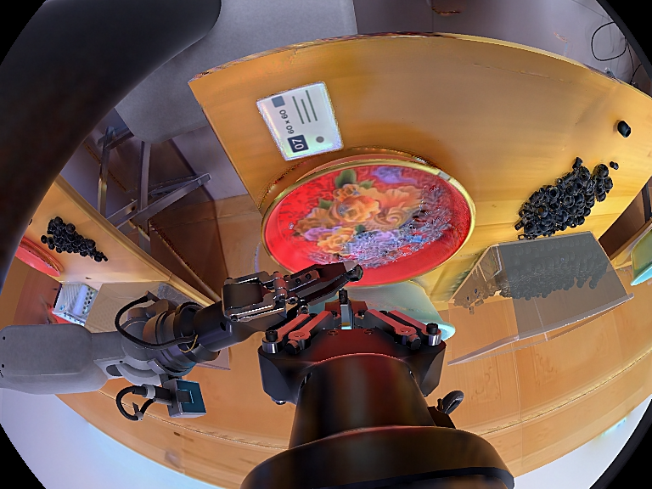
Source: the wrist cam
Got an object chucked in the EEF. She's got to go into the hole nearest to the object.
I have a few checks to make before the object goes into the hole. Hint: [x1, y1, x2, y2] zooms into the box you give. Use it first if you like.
[280, 230, 380, 330]
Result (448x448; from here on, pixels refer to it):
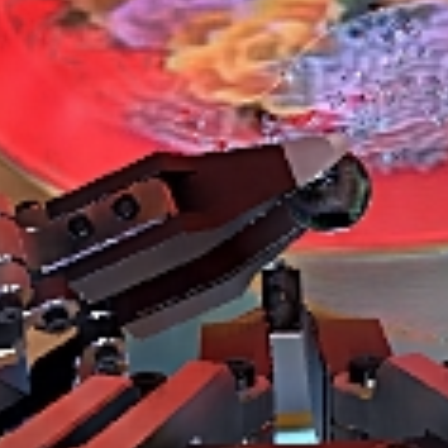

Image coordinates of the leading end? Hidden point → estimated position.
(280, 260)

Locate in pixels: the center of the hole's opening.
(330, 220)

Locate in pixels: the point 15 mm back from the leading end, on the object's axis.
(283, 333)

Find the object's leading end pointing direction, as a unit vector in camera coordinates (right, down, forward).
[-0.03, -0.94, 0.33]

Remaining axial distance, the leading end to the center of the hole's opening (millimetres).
7 mm

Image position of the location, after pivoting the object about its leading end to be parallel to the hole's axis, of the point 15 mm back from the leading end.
(282, 330)

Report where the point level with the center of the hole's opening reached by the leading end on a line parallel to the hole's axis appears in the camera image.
(279, 228)

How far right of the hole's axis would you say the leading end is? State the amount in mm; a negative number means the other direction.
-11
